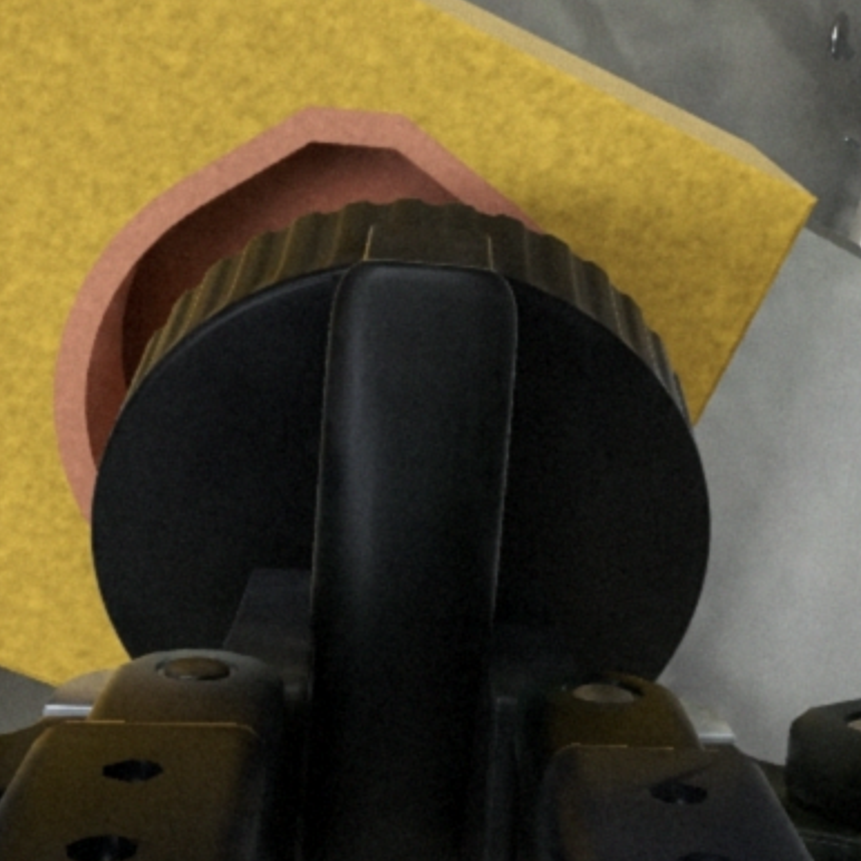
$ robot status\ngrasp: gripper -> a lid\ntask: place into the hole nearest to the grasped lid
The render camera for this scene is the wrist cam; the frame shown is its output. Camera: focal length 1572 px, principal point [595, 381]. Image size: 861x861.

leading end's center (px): [411, 467]
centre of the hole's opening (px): [338, 413]
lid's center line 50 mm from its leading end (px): [397, 710]
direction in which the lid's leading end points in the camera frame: [-0.08, -0.41, 0.91]
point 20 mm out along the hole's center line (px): [331, 464]
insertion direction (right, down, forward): [-0.11, -0.31, 0.95]
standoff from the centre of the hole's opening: 32.0 mm
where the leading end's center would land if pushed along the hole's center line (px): [412, 386]
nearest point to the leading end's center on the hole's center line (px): [326, 499]
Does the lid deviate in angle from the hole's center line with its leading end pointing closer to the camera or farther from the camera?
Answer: closer
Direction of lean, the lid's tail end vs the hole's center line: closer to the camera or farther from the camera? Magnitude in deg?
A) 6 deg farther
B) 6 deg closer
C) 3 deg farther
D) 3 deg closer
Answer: A
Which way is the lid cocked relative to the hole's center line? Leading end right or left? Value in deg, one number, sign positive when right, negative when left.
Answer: 1
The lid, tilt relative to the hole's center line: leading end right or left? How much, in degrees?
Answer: right, 1 deg
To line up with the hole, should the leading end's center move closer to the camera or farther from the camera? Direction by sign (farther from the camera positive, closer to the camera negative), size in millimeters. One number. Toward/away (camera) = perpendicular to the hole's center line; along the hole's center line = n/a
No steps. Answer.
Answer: 4.9
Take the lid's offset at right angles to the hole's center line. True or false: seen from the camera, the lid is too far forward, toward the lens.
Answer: True
